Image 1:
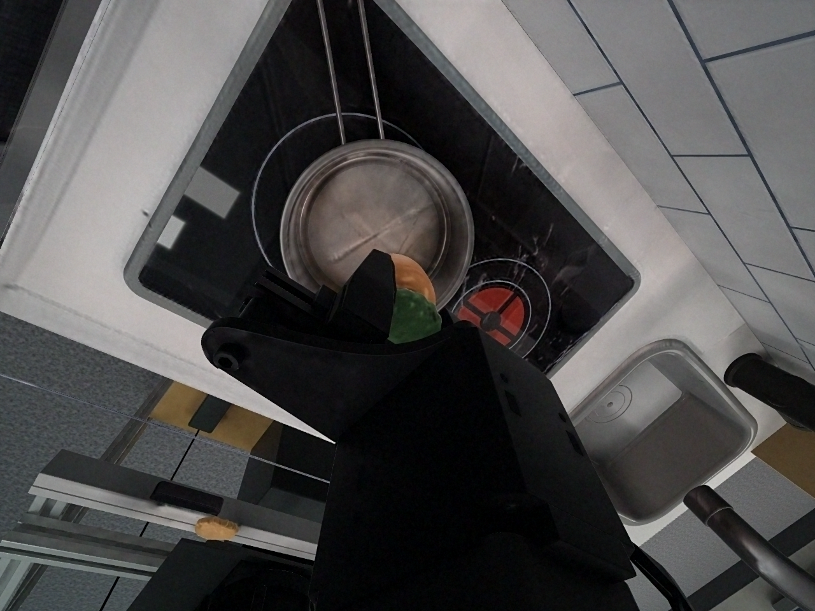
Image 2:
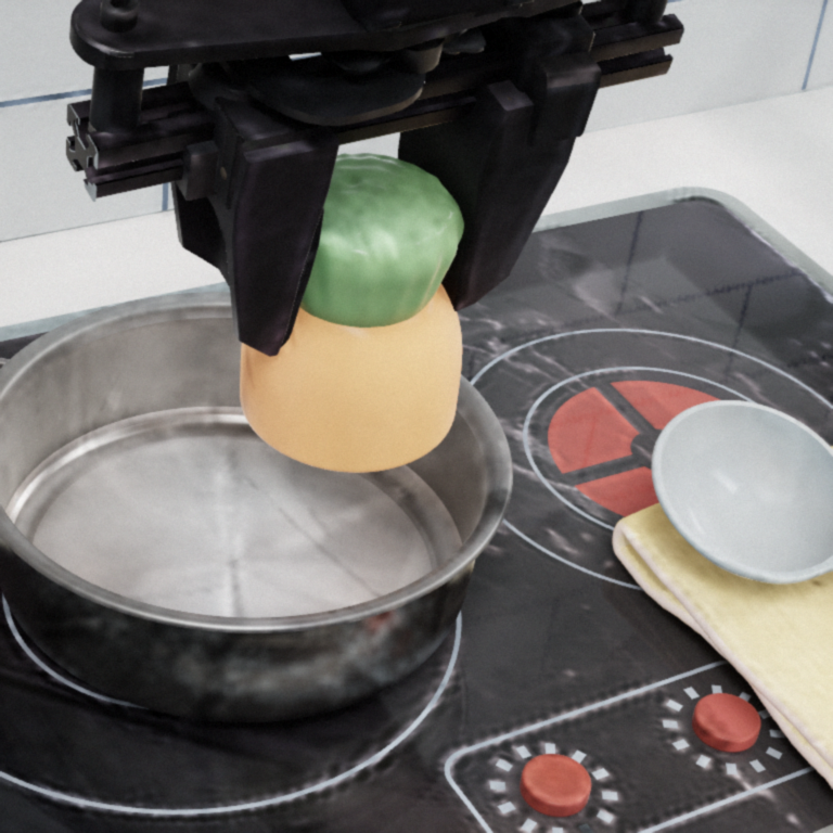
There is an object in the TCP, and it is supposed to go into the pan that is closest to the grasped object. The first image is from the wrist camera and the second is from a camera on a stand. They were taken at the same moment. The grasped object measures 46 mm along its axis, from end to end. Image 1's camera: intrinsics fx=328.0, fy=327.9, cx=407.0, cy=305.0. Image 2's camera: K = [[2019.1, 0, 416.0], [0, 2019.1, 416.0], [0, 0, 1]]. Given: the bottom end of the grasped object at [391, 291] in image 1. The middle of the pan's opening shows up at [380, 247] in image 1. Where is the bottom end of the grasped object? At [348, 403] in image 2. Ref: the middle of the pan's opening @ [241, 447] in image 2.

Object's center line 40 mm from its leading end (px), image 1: [401, 330]
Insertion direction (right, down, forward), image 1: [-0.19, -0.41, 0.89]
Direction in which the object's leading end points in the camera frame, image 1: [-0.13, -0.40, 0.91]
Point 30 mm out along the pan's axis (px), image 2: [253, 308]
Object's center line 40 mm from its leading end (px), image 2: [363, 211]
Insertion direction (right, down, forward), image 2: [-0.12, 0.80, 0.59]
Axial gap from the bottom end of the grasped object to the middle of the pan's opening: 14.4 mm
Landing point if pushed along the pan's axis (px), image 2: [340, 468]
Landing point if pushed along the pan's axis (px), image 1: [387, 281]
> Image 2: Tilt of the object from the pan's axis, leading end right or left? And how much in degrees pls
Right, 2 degrees
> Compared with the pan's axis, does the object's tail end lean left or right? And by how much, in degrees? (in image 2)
Left, 2 degrees
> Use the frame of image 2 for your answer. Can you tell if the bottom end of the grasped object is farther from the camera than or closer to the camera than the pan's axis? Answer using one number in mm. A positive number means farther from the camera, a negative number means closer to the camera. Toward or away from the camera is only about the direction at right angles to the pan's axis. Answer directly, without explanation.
-3.3
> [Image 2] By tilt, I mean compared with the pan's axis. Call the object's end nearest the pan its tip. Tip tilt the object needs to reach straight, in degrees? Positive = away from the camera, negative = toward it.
-2°
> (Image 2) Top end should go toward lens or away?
away
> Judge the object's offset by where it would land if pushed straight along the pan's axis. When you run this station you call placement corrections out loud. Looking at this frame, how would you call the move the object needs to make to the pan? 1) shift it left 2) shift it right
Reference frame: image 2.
1
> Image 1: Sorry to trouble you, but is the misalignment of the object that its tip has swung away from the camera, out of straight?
Yes
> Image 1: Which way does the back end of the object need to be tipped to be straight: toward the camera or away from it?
The back end needs to be tipped away from the camera.
